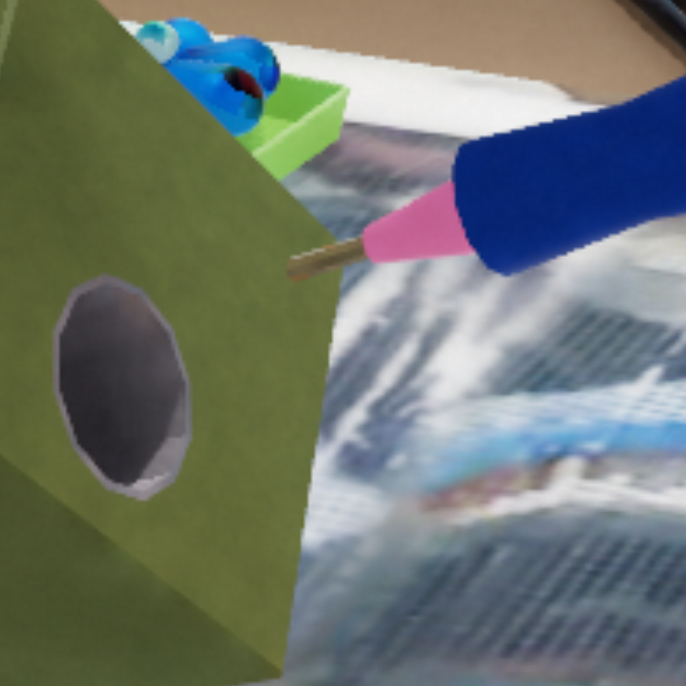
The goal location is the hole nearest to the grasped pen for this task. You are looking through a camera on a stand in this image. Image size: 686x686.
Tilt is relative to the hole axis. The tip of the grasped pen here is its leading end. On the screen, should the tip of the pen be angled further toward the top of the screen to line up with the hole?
Yes

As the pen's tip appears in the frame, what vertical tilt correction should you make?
Tip tilted up

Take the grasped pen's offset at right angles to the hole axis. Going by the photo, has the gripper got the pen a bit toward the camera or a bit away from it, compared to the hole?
A bit away from the camera, 8 mm.

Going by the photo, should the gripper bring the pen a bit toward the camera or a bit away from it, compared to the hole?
A bit toward the camera, 8 mm.

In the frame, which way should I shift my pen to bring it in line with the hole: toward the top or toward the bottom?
bottom
